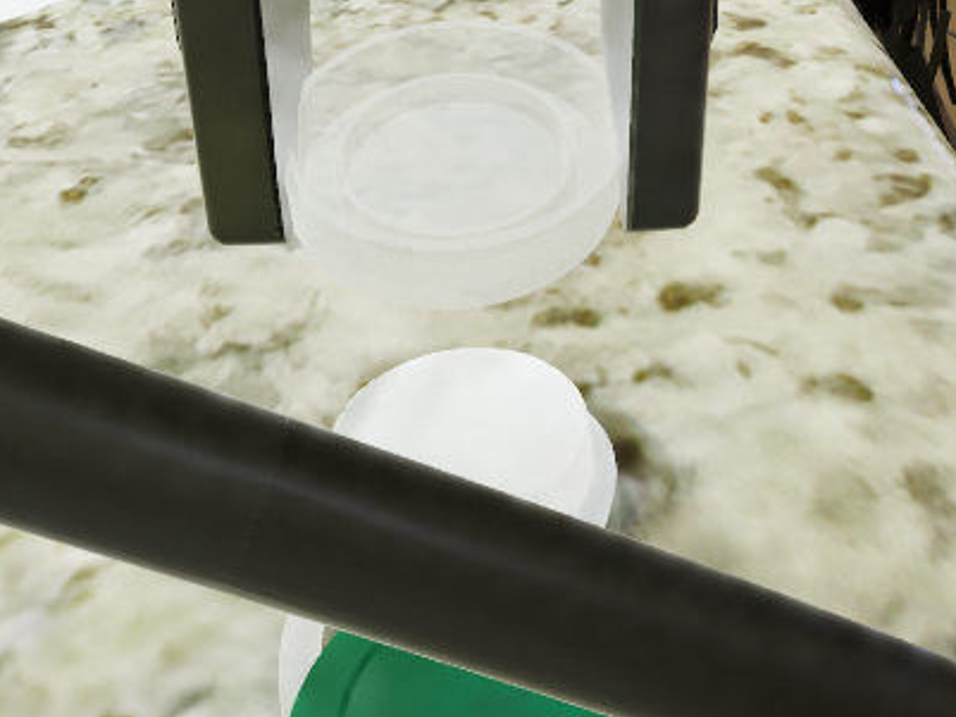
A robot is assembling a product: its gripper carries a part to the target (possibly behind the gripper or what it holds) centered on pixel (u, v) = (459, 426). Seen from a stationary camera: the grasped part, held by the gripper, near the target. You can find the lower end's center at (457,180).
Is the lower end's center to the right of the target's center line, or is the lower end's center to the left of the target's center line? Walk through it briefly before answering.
Lower end at (457,180), target at (459,426)
Gap along the axis ≈ 31.2 mm
Pushed straight on, it lands at (482,440)
Its miss has a component of 21.4 px right
Scale that way ≈ 9.78 px/mm
Offset = 21.4 / 9.78 = 2.2 mm
So: right
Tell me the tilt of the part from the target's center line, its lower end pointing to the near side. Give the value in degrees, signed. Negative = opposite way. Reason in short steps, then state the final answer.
Lower end at (457,180)
10 mm back along its center line: (455,97)
If it were straight, that would be at (448,87)
The difference has a component of 9.4 px to the near side
At about 5.34 px/mm, that's 9.4 / 5.34 = 1.8 mm
Its upper end leans asin(1.8 / 10) = 10° that way, so its lower end points to the far side
So: -10
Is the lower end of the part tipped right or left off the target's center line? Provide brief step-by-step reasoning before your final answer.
Lower end at (457,180)
10 mm back along its center line: (455,97)
If it were straight, that would be at (448,87)
The difference has a component of 5.6 px right
At about 11.11 px/mm, that's 5.6 / 11.11 = 0.5 mm
Its upper end leans asin(0.5 / 10) = 3° that way, so its lower end points left
So: left
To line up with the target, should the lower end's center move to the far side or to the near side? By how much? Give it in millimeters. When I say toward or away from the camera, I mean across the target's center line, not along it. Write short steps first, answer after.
Lower end at (457,180), target at (459,426)
Gap along the axis ≈ 31.2 mm
Pushed straight on, it lands at (482,440)
Its miss has a component of 16.9 px to the near side
Scale that way ≈ 7.06 px/mm
Offset = 16.9 / 7.06 = 2.4 mm
So: 2.4 mm to the far side
